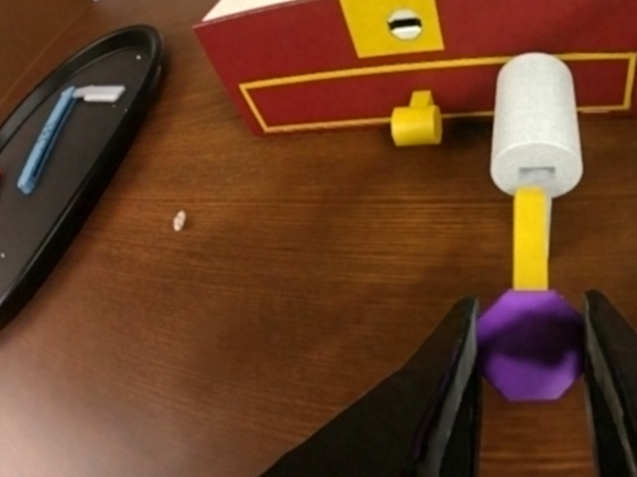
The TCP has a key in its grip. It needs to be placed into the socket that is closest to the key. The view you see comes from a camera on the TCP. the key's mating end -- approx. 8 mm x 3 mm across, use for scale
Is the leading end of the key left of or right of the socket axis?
Left
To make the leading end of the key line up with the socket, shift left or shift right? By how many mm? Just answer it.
2 mm right
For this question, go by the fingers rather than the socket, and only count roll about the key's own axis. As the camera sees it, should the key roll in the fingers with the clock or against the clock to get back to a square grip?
against the clock
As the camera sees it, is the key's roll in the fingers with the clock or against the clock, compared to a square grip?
with the clock
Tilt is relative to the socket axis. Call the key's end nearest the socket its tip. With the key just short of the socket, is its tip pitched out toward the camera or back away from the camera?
Out toward the camera
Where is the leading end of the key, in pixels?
(529, 188)
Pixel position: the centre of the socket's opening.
(536, 173)
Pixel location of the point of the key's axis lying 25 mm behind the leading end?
(530, 282)
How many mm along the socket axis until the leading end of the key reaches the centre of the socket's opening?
5 mm
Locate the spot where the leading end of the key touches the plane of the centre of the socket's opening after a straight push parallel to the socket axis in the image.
(529, 173)
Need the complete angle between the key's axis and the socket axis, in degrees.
13
